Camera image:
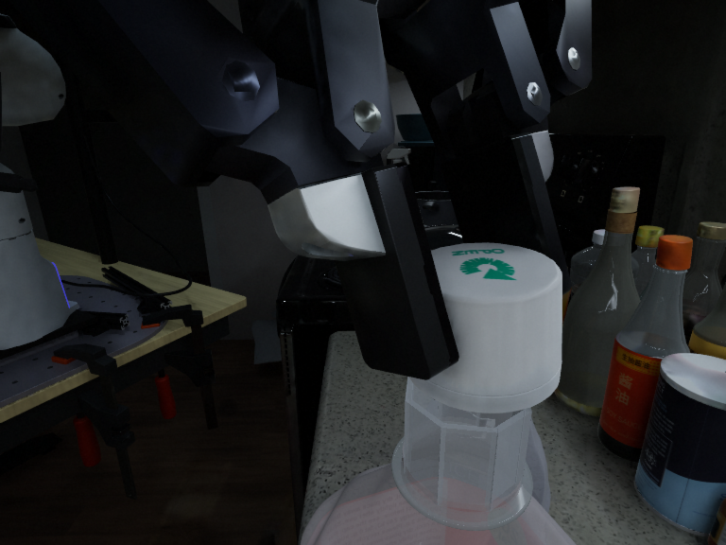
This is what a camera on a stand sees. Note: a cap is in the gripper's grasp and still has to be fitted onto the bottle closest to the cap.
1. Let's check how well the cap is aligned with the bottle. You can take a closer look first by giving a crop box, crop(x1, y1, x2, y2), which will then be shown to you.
crop(350, 210, 640, 500)
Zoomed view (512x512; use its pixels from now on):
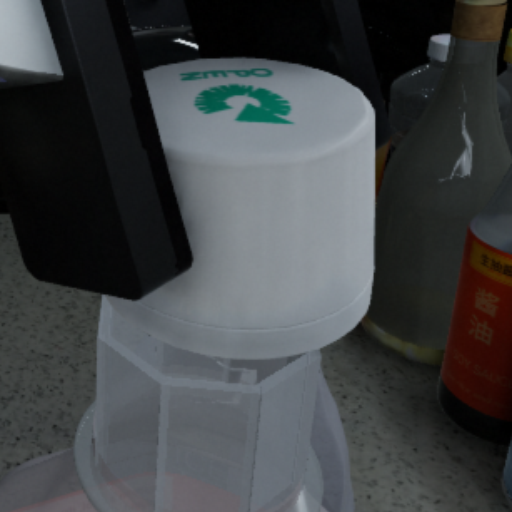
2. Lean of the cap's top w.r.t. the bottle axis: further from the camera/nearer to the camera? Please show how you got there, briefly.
If it were straight, the cap would be seen about 60° from end-on
It's seen about 55° from end-on
Its top leans 60 - 55 = 5° nearer to the camera, so its leading end points further from the camera
=> Nearer
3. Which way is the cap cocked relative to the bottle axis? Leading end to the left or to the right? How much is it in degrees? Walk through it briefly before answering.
Leading end at x=227, y=270
20 mm back along its center line: x=229, y=126
If it were straight, that would be at x=240, y=121
The difference has a component of 10.3 px to the left
At about 8.91 px/mm, that's 10.3 / 8.91 = 1.2 mm
Its top leans asin(1.2 / 20) = 3° that way, so its leading end points to the right
=> 3° right
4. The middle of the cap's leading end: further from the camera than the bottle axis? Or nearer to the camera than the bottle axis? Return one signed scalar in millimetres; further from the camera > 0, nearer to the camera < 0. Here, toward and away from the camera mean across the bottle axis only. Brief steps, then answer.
Leading end at x=227, y=270, bottle at x=204, y=320
Gap along the axis ≈ 5.6 mm
Pushed straight on, it lands at x=224, y=308
Its miss has a component of 14.0 px further from the camera
Scale that way ≈ 4.47 px/mm
Offset = 14.0 / 4.47 = 3.1 mm
=> 3.1
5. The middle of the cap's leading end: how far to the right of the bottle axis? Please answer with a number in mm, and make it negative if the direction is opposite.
2.4
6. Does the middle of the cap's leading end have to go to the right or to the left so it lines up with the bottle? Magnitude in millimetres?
2.4 mm left
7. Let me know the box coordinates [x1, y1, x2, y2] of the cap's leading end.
[97, 204, 370, 362]
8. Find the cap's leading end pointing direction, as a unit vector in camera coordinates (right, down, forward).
[0.10, 0.92, 0.39]
